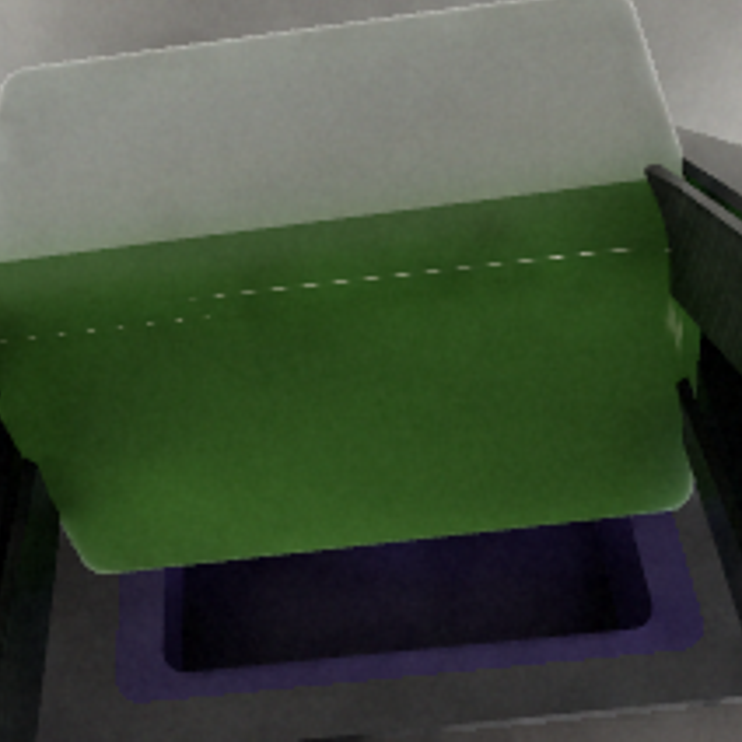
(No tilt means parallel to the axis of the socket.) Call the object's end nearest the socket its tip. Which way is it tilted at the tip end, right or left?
right
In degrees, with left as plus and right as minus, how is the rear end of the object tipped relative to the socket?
+7°
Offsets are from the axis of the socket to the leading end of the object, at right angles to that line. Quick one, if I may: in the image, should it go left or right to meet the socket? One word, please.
right
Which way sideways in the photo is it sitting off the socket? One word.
left
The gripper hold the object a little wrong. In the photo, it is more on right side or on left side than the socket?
Left side
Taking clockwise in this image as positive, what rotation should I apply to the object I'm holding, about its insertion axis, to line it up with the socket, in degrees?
-2°
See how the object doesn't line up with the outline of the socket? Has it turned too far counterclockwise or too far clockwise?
clockwise
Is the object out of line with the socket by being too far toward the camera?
Yes
